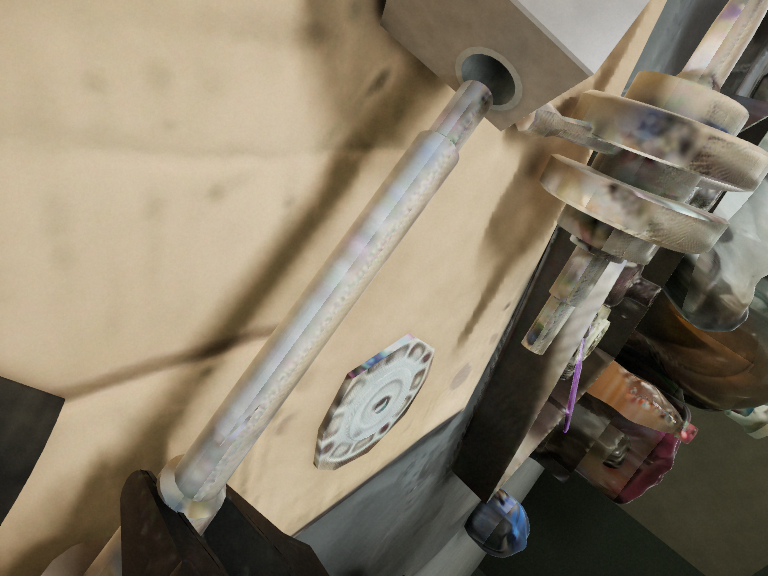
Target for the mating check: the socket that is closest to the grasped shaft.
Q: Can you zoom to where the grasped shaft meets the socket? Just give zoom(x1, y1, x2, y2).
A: zoom(300, 40, 570, 310)
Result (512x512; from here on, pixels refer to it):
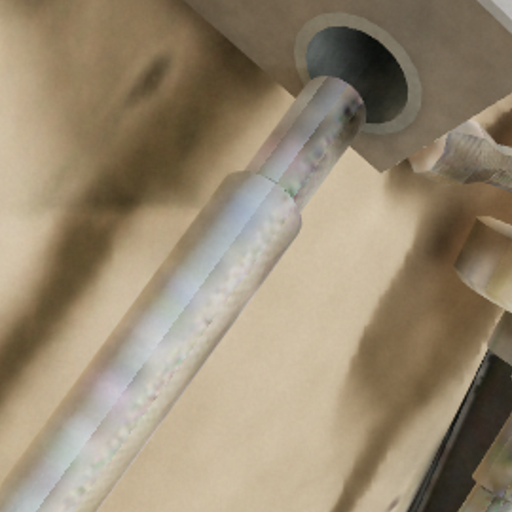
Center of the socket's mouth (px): (354, 78)
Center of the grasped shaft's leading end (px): (334, 105)
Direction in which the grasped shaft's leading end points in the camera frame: [0.58, -0.81, 0.02]
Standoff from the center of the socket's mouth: 1 mm
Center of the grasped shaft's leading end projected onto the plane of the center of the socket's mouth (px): (338, 100)

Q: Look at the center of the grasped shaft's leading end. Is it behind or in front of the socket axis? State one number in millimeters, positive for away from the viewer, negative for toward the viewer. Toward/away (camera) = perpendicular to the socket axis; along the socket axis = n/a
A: +7

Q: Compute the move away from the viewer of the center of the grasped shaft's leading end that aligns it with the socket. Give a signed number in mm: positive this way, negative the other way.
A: -7

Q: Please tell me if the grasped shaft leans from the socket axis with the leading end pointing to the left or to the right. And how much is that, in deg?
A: 1.0° left

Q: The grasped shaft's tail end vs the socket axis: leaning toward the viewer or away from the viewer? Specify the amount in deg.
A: 1.2° toward
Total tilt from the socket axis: 1.6°
